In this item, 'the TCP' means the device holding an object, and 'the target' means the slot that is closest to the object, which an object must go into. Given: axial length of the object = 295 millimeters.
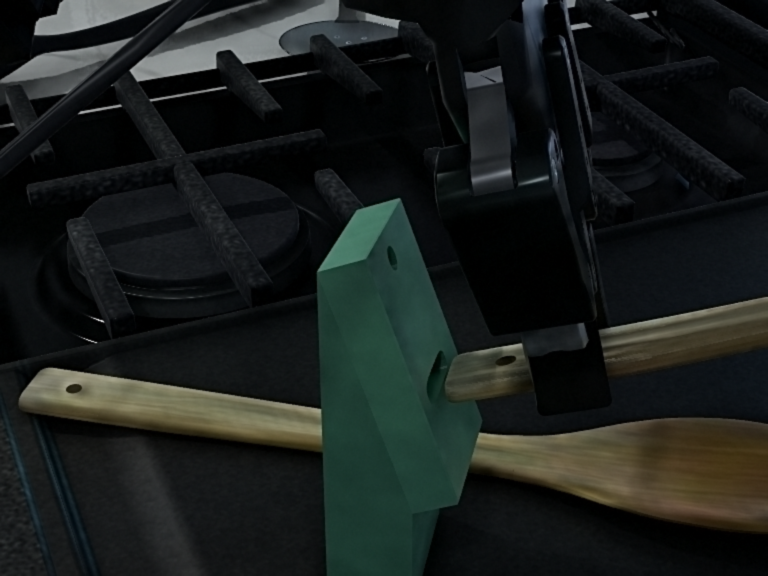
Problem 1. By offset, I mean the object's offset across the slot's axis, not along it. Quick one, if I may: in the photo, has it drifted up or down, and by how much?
Down, 2 mm

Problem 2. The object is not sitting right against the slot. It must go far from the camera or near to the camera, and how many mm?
Near to the camera, by 4 mm.

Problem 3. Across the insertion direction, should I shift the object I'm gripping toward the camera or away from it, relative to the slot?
I should shift it toward the camera.
